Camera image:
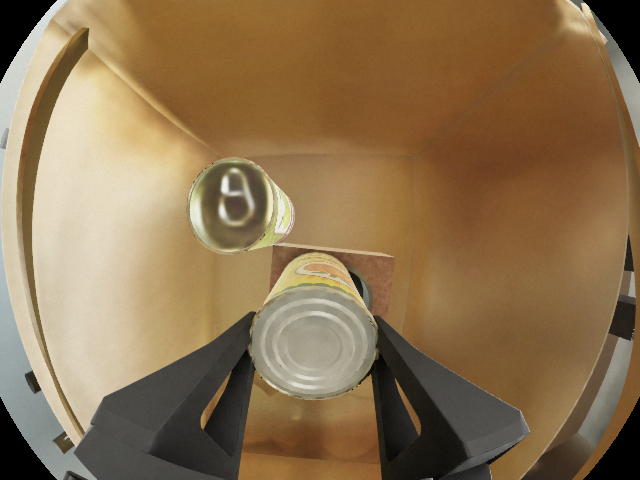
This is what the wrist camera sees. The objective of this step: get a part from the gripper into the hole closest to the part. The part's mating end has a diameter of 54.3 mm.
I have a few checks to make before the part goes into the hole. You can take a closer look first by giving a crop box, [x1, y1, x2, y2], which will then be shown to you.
[200, 170, 420, 390]
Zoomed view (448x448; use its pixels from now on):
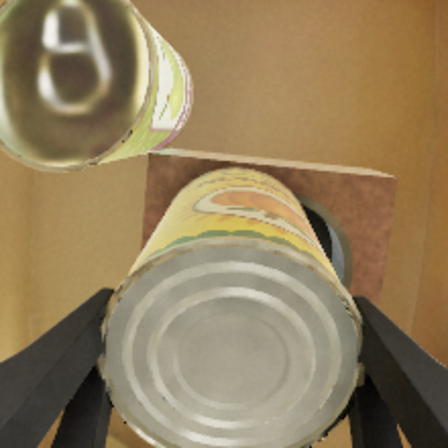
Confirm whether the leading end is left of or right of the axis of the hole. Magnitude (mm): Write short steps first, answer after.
Leading end at (235, 241), hole at (272, 270)
Gap along the axis ≈ 7.7 mm
Pushed straight in, it lands at (236, 236)
Its miss has a component of 36.1 px left
Scale that way ≈ 2.63 px/mm
Offset = 36.1 / 2.63 = 13.7 mm
Answer: 13.7 mm left
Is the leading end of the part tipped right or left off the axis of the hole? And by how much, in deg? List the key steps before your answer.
Leading end at (235, 241)
50 mm back along its center line: (233, 294)
If it were straight, that would be at (229, 282)
The difference has a component of 3.9 px right
At about 3.75 px/mm, that's 3.9 / 3.75 = 1.0 mm
Its rear end leans asin(1.0 / 50) = 1° that way, so its leading end points left
Answer: 1° left
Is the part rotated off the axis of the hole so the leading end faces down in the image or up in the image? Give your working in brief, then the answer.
Leading end at (235, 241)
50 mm back along its center line: (233, 294)
If it were straight, that would be at (229, 282)
The difference has a component of 12.7 px down in the image
At about 3.52 px/mm, that's 12.7 / 3.52 = 3.6 mm
Its rear end leans asin(3.6 / 50) = 4° that way, so its leading end points up in the image
Answer: up
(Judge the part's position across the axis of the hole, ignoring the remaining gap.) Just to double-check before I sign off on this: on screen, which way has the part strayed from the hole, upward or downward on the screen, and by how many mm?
Upward, 13.3 mm
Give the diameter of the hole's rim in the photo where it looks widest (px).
145
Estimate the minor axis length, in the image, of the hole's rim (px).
137
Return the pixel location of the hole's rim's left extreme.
(198, 270)
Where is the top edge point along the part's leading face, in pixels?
(235, 167)
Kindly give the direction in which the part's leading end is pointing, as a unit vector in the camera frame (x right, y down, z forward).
[-0.01, -0.10, 1.00]
